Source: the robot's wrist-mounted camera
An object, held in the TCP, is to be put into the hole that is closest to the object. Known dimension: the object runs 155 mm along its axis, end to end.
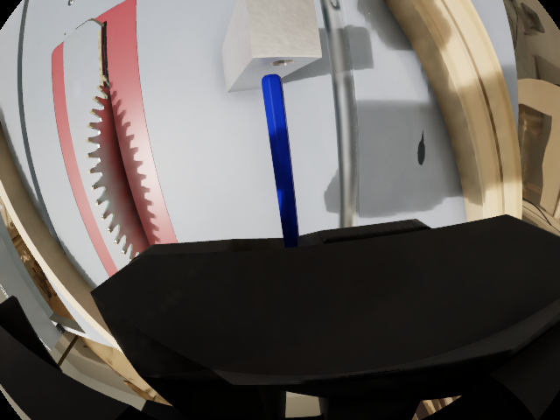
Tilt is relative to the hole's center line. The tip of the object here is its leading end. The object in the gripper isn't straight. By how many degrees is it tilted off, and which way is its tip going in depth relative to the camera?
5°, tip toward the camera

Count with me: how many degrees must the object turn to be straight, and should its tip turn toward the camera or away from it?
5 degrees, away from the camera.

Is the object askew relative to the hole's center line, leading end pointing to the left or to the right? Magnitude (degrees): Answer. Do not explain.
1 degree left
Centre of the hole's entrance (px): (282, 62)
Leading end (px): (270, 74)
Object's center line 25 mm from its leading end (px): (280, 149)
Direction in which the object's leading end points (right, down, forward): [-0.12, -0.87, -0.48]
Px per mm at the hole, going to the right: 3.2
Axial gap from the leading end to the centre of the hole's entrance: 3.5 mm
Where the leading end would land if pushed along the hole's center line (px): (269, 64)
